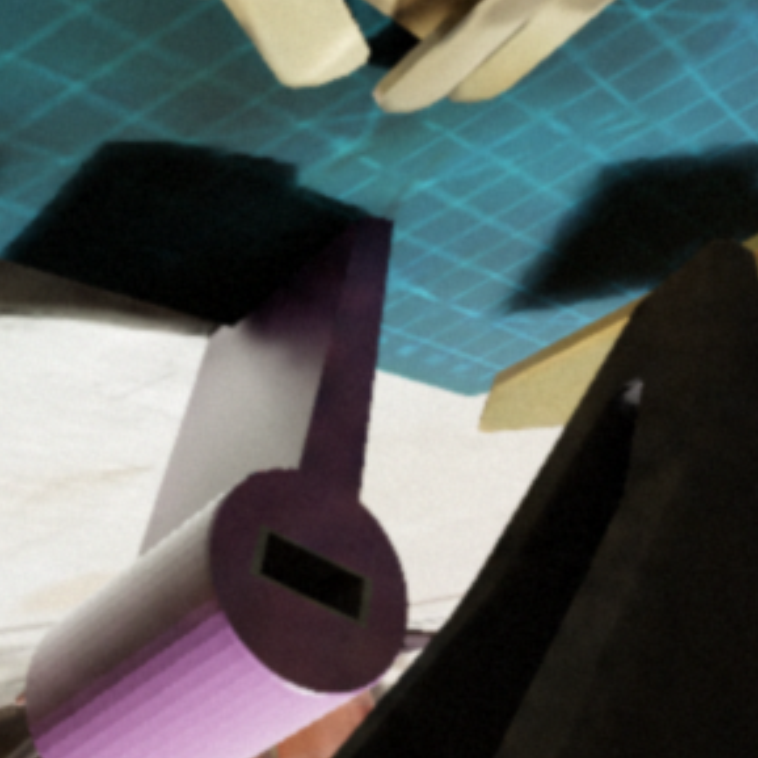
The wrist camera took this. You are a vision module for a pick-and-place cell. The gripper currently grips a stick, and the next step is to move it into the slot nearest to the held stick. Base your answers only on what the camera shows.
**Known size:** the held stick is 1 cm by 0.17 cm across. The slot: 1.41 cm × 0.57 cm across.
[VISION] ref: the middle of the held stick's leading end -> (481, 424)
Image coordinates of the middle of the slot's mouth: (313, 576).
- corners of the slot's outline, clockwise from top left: (269, 532), (364, 580), (358, 621), (260, 573)
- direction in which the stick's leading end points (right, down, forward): [-0.63, 0.37, 0.68]
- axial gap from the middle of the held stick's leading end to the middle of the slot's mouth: 30.8 mm
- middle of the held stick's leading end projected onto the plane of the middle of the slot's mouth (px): (317, 539)

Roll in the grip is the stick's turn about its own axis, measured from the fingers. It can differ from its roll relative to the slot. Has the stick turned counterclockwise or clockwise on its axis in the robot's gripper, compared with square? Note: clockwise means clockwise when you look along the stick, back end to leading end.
counterclockwise

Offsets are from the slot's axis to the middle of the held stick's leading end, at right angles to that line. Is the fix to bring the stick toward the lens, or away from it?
Toward the lens, 3.8 mm.

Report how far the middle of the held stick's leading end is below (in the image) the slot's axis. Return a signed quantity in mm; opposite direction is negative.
-3.4

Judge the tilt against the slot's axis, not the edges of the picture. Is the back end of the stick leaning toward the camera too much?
Yes

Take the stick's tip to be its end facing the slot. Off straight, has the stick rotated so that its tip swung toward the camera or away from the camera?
Away from the camera
